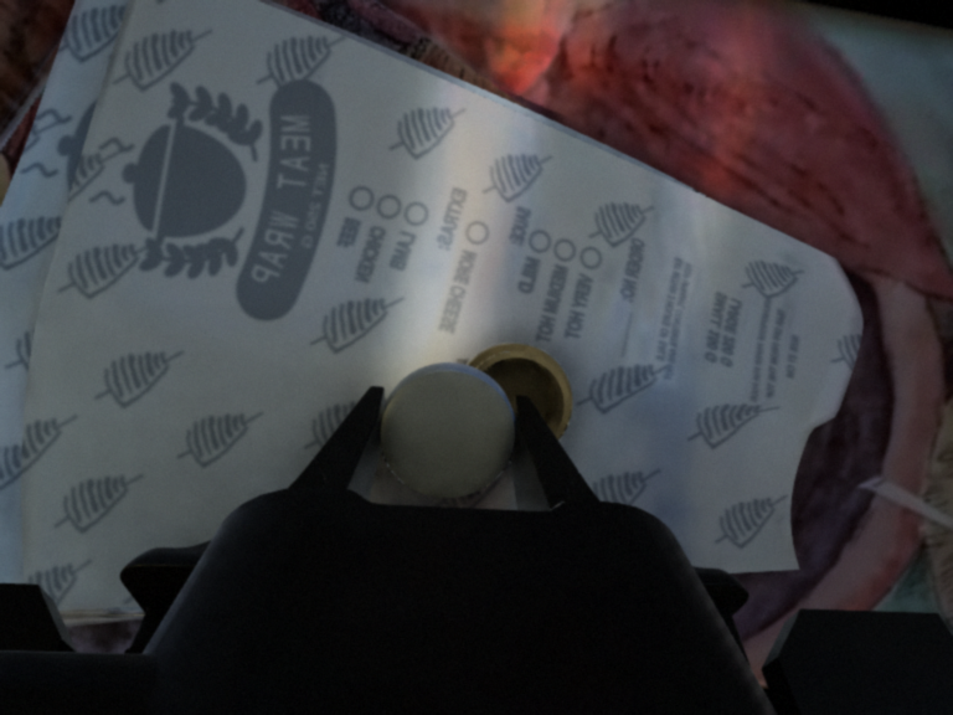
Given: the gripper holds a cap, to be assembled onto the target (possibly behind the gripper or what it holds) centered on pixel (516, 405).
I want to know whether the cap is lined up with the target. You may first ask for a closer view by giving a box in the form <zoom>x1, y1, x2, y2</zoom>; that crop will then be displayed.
<zoom>190, 210, 590, 610</zoom>
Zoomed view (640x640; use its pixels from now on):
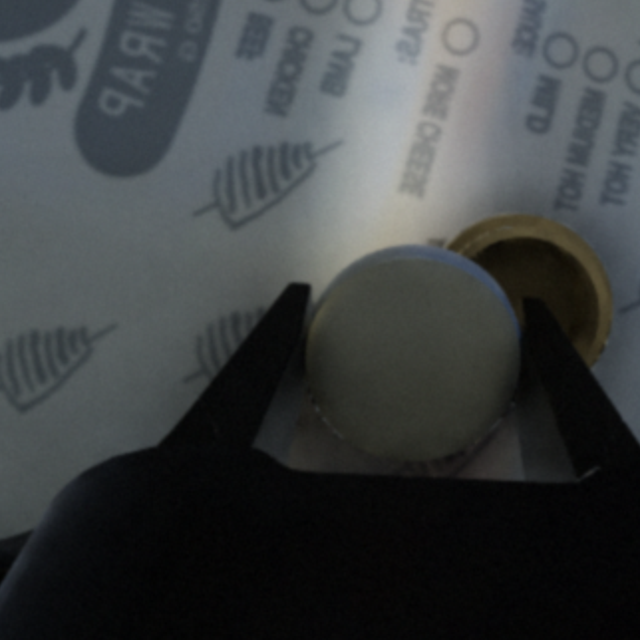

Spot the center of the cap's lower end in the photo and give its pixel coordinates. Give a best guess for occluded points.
(413, 346)

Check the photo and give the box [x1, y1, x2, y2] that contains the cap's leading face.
[307, 244, 518, 443]

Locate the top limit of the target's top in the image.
(523, 225)

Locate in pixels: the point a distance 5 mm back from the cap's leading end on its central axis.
(413, 356)

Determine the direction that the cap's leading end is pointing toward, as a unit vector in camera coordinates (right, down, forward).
[-0.06, -0.23, 0.97]

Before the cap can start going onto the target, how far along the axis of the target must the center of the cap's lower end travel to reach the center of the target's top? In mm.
Can't tell exactly when looking along the axis: probably 0 to 8 mm. A side view would settle it.

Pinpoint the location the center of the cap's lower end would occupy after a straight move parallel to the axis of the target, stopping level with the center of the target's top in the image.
(414, 341)

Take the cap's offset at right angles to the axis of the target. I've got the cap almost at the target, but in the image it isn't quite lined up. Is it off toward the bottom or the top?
bottom

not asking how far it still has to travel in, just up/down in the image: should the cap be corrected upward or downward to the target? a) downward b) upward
b

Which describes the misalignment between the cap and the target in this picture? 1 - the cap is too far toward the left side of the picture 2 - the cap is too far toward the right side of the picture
1

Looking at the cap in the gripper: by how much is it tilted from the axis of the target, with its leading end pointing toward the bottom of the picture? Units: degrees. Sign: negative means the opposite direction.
-11.0

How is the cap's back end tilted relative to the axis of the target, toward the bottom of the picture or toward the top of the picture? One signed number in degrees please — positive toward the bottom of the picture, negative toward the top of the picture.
11.0

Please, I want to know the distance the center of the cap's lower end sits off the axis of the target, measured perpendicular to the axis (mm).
21.8
